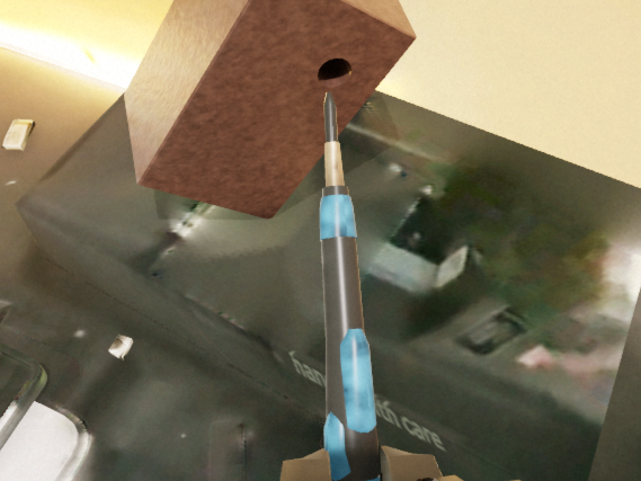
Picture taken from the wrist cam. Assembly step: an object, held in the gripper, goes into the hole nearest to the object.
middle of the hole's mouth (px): [334, 73]
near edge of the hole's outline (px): [329, 59]
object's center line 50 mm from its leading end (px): [339, 252]
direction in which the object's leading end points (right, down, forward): [-0.07, -1.00, 0.05]
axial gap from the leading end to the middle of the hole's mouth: 16.2 mm
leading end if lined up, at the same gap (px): [347, 105]
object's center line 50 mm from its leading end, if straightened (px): [372, 212]
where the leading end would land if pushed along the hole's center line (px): [316, 60]

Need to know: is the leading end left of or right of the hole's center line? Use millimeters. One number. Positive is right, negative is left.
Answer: -4.0

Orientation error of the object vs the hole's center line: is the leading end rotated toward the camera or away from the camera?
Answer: toward

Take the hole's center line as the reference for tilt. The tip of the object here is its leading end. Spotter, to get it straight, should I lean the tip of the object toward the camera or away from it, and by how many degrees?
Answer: Away from the camera, 27°

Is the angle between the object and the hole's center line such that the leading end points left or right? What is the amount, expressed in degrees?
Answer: right, 16°

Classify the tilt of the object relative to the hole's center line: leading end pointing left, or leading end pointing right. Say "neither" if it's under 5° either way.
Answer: right

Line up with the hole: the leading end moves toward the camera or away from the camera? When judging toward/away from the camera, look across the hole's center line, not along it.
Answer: away
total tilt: 31°
